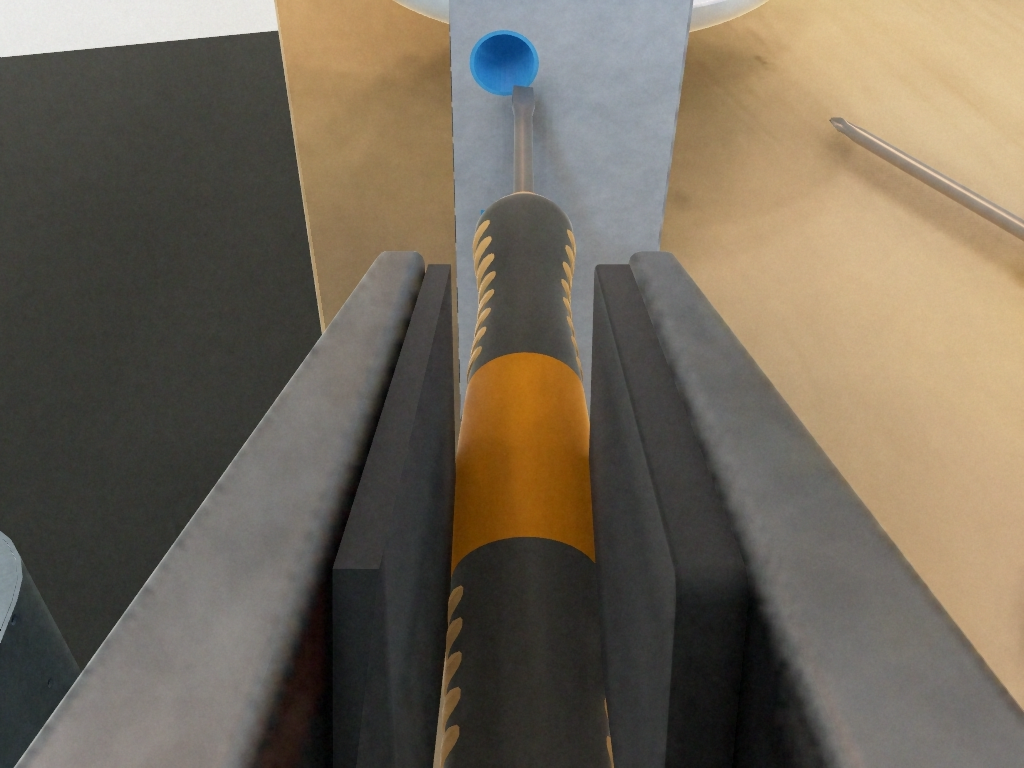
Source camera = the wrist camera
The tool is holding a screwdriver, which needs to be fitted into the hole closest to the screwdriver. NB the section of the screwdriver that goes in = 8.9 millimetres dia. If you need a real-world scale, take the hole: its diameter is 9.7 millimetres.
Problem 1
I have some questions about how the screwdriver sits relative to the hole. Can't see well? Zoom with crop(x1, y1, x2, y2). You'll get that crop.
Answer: crop(430, 0, 650, 220)
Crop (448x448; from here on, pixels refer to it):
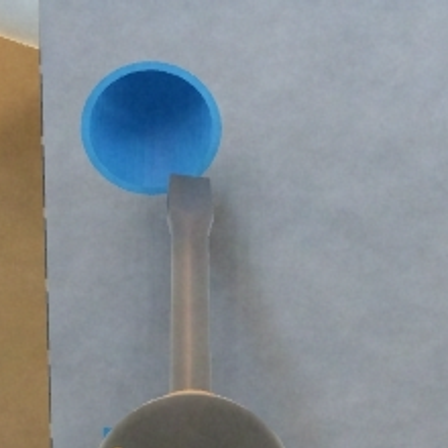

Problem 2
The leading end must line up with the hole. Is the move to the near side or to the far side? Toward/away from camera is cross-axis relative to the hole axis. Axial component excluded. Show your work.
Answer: Leading end at (189, 179), hole at (151, 129)
Gap along the axis ≈ 3.3 mm
Pushed straight in, it lands at (189, 160)
Its miss has a component of 30.0 px to the far side
Scale that way ≈ 11.92 px/mm
Offset = 30.0 / 11.92 = 2.5 mm
=> near side

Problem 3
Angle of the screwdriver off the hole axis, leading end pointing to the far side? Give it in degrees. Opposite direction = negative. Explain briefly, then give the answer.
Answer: If it were straight, the screwdriver would be seen about 27° from end-on
It's seen about 26° from end-on
Its rear end leans 27 - 26 = 1° to the near side, so its leading end points to the far side
=> 1
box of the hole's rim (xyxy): [89, 69, 213, 187]
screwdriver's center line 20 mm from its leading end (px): (191, 307)
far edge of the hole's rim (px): (150, 187)
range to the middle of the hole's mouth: 17.2 cm
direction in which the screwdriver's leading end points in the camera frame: [0.00, -0.67, 0.74]
